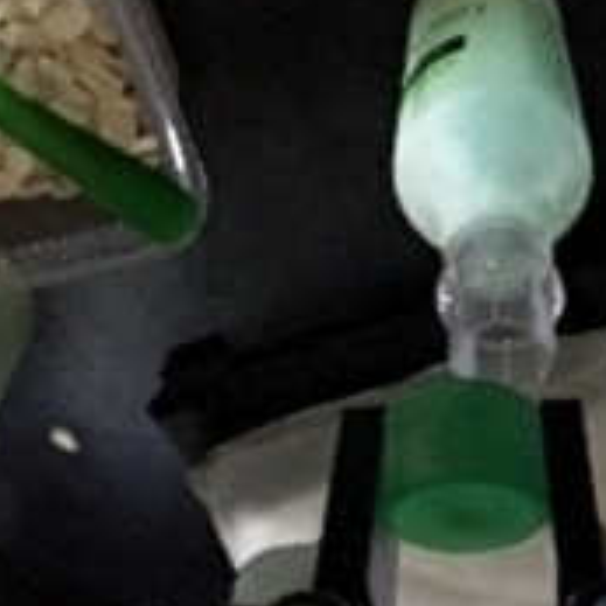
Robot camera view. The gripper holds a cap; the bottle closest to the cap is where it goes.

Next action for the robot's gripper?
Tilt the cap's tail end 9.9° toward the viewer, pivoting on its leading end. Move the cap 7 mm to the right and 13 mm away from the viewer. Then slide it straight on.

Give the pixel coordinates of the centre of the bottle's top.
(502, 358)

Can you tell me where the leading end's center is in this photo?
(463, 419)

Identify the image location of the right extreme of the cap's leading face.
(543, 416)

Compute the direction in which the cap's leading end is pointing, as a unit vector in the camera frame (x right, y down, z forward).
[-0.03, -0.71, 0.71]

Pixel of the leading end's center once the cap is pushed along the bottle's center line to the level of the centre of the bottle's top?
(463, 306)

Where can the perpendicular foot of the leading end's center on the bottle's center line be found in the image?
(508, 471)
